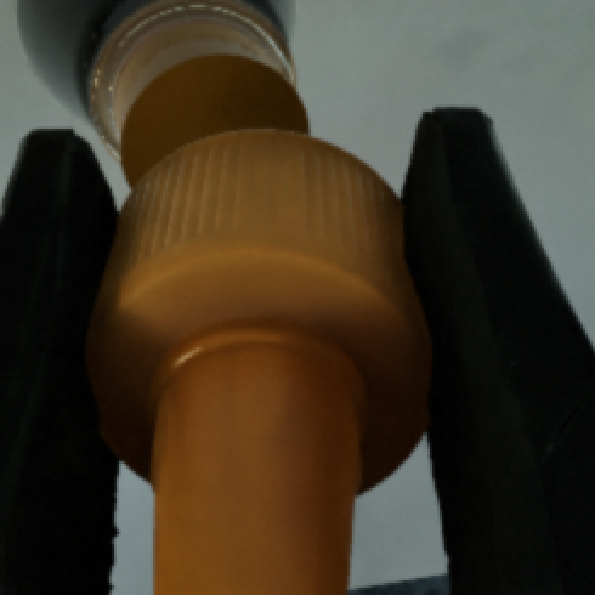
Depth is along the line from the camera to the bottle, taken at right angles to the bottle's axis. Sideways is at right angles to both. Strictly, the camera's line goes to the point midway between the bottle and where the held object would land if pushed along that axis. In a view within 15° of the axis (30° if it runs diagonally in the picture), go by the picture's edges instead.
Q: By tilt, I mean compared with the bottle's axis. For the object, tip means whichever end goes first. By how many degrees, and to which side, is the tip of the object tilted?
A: 13.9° to the right
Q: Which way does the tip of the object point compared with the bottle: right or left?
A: Right
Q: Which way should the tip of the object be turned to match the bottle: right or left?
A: Left
